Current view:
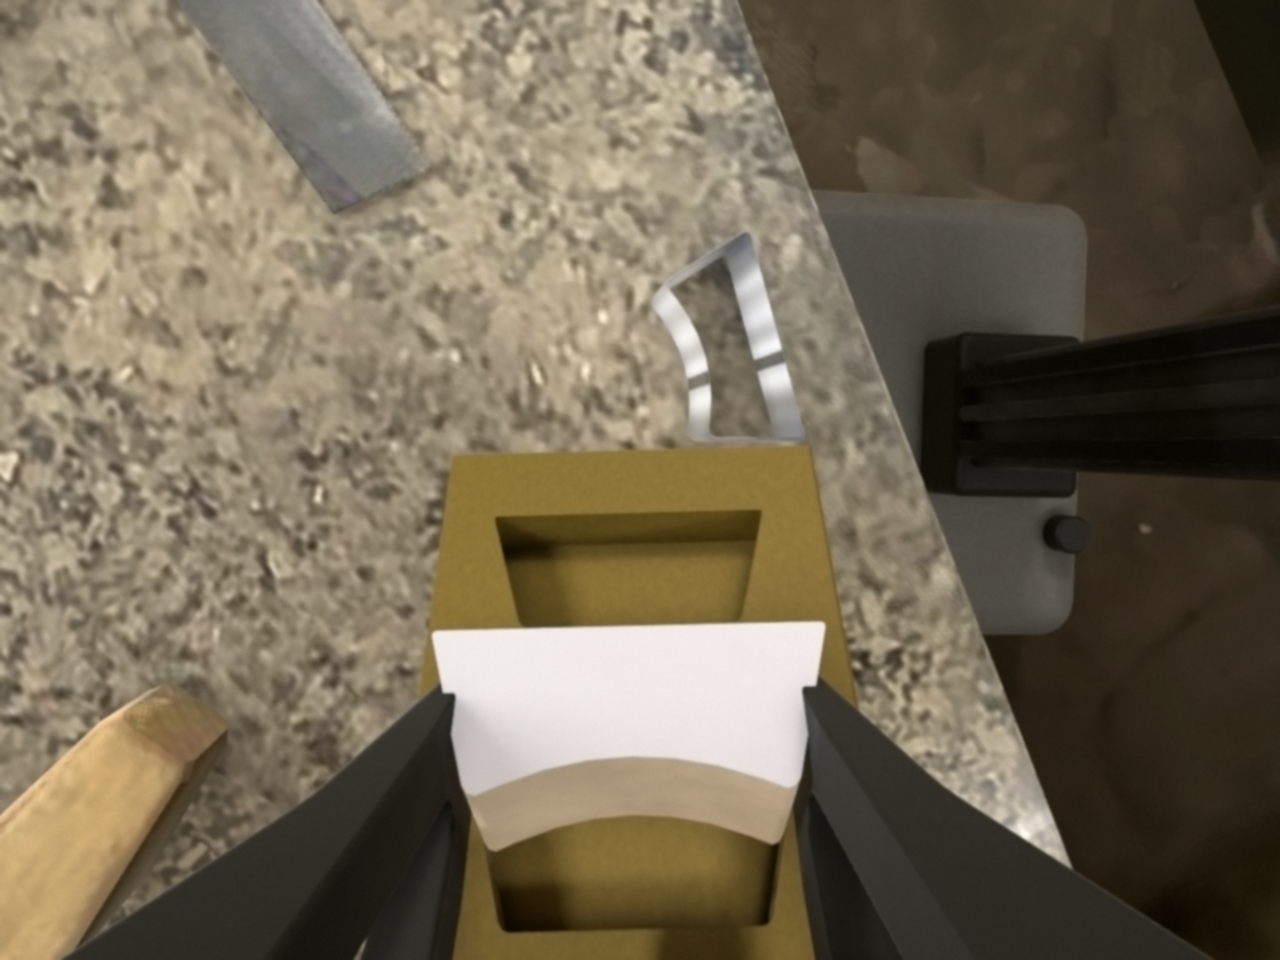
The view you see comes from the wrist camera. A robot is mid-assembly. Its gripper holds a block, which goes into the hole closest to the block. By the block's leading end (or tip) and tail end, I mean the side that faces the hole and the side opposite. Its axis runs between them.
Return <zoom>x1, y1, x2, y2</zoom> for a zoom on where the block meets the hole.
<zoom>350, 230, 1080, 960</zoom>
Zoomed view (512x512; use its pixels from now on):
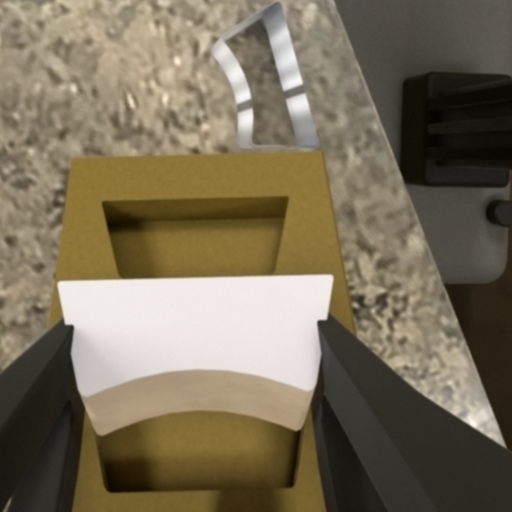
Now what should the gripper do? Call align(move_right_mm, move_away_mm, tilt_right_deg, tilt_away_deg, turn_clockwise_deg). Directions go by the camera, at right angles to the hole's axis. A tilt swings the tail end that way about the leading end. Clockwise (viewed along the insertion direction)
align(-0.4, -0.8, 0, -2, 0)
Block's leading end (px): [198, 376]
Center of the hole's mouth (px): [199, 428]
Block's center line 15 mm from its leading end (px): [196, 340]
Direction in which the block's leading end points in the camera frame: [0.01, 0.65, 0.76]
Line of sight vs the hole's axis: 17°
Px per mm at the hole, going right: 4.6
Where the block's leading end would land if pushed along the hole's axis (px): [200, 424]
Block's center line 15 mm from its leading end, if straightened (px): [196, 343]
